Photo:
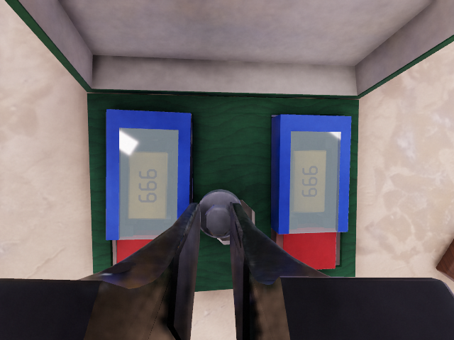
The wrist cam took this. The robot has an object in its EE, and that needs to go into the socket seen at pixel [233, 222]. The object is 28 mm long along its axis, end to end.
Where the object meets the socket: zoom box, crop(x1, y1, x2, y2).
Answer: crop(140, 160, 260, 280)
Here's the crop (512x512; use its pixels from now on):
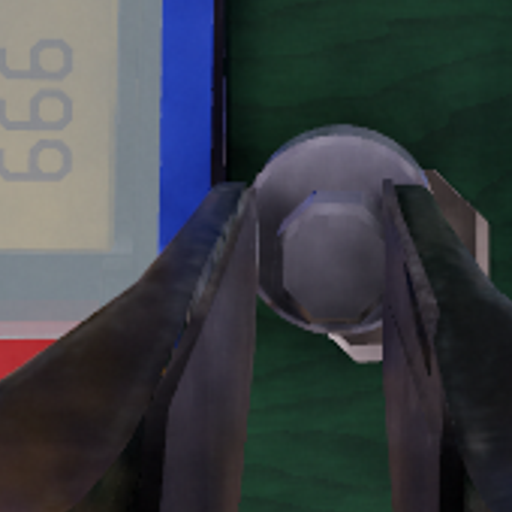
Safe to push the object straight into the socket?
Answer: Not yet. Tilt the object's back end 8° to the right, pivoting on its leading end. Shift the object 9.8 mm to the right and 10.4 mm toward the bottom of the picture. Then push it straight in.
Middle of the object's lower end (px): [341, 217]
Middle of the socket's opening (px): [396, 267]
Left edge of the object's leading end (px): [248, 217]
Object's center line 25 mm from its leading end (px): [336, 259]
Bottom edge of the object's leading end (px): [341, 310]
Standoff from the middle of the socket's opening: 12.6 mm
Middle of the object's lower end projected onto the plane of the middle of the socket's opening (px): [331, 200]
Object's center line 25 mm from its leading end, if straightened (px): [367, 260]
